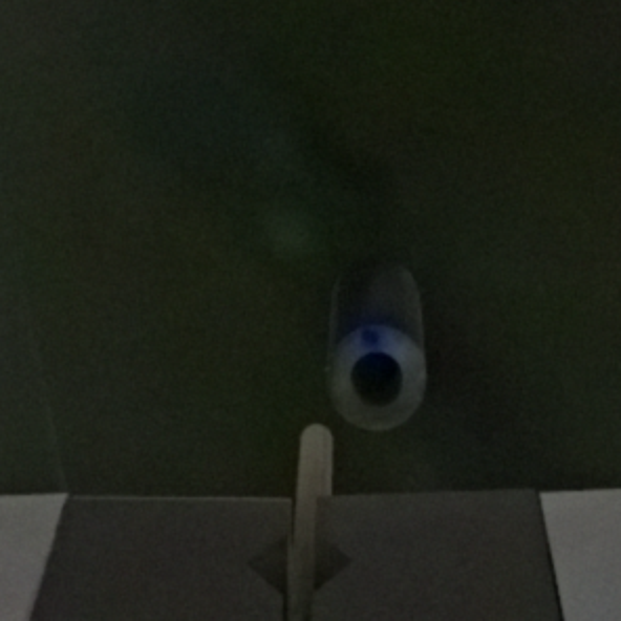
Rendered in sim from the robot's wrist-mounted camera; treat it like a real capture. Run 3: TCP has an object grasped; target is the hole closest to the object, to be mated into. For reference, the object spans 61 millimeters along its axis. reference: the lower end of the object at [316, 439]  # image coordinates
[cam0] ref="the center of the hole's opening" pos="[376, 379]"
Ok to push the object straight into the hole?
No. Swing the object's back end 3° farther from the camera, pivoting on its leading end. Move the object 4 mm right. Then push it straight in.
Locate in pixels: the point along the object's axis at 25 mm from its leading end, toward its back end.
[308, 610]
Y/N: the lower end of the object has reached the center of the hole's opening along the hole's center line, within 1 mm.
no
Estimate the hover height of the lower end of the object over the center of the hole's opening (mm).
10 mm
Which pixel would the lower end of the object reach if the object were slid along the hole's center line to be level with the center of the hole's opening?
[320, 379]
